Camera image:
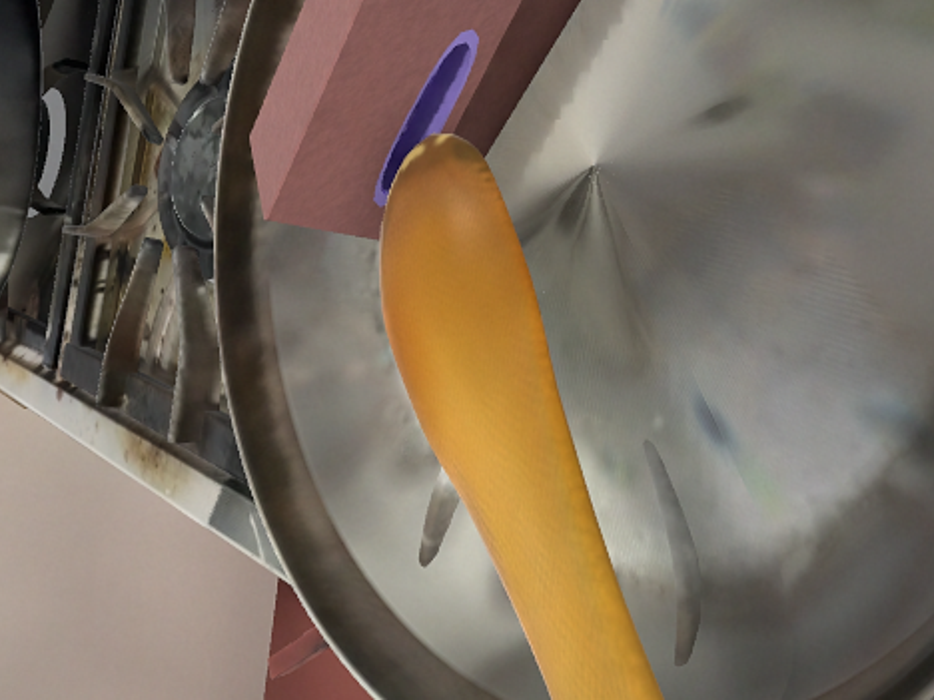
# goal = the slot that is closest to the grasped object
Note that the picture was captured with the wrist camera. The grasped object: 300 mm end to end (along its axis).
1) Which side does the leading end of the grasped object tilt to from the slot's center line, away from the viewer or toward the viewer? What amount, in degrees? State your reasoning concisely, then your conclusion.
If it were straight, the grasped object would be seen about 39° from end-on
It's seen about 40° from end-on
Its tail end leans 40 - 39 = 1° away from the viewer, so its leading end points toward the viewer
=> Toward, 1 degree

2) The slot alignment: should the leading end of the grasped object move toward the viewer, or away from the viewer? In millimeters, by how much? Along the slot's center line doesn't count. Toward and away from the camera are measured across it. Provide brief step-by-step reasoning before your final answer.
Leading end at (403, 171), slot at (425, 122)
Gap along the axis ≈ 8.4 mm
Pushed straight in, it lands at (394, 149)
Its miss has a component of 13.5 px away from the viewer
Scale that way ≈ 3.57 px/mm
Offset = 13.5 / 3.57 = 3.8 mm
=> Toward, 3.8 mm

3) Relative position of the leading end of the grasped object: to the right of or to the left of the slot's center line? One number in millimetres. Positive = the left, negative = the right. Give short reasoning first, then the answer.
Leading end at (403, 171), slot at (425, 122)
Gap along the axis ≈ 8.4 mm
Pushed straight in, it lands at (394, 149)
Its miss has a component of 38.0 px to the left
Scale that way ≈ 4.49 px/mm
Offset = 38.0 / 4.49 = 8.5 mm
=> 8.5
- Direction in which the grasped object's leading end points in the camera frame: [-0.28, -0.56, 0.78]
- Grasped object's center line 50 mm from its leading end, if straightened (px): (466, 336)
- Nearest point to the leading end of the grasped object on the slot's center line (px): (434, 143)
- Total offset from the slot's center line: 9.3 mm
